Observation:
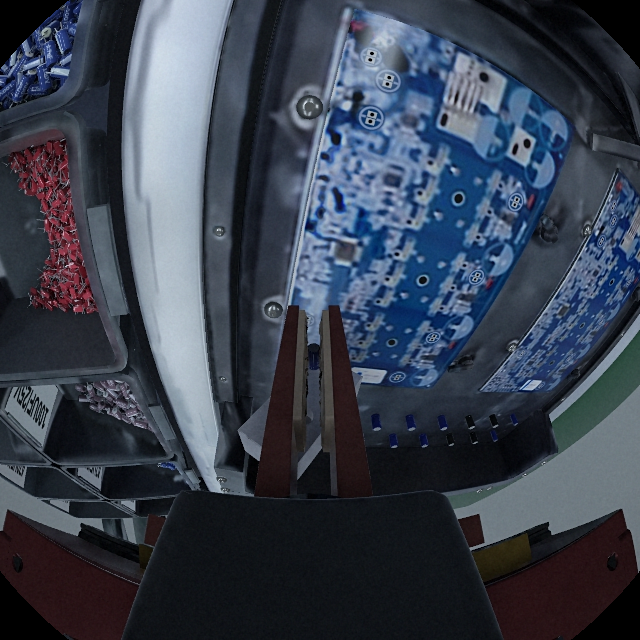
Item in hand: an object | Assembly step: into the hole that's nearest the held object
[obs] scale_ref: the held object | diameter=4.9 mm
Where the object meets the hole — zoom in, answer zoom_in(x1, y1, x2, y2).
zoom_in(250, 330, 390, 470)
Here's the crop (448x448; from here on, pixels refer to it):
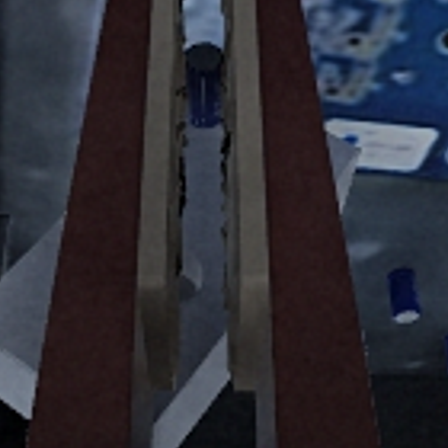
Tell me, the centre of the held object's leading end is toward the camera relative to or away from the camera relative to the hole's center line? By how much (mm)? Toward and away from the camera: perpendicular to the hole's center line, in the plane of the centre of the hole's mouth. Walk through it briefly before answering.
Leading end at x=205, y=114, hole at x=168, y=274
Gap along the axis ≈ 20.1 mm
Pushed straight in, it lands at x=195, y=208
Its miss has a component of 68.0 px away from the camera
Scale that way ≈ 6.38 px/mm
Offset = 68.0 / 6.38 = 10.7 mm
Answer: Away, 10.7 mm
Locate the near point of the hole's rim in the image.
x=165, y=304
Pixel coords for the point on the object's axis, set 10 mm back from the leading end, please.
x=203, y=62
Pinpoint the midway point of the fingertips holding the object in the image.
x=204, y=9
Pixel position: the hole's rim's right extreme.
x=202, y=277
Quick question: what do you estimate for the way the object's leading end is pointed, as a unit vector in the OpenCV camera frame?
[0.00, 0.70, 0.71]
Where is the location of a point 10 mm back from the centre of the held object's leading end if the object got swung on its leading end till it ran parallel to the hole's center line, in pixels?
x=210, y=56
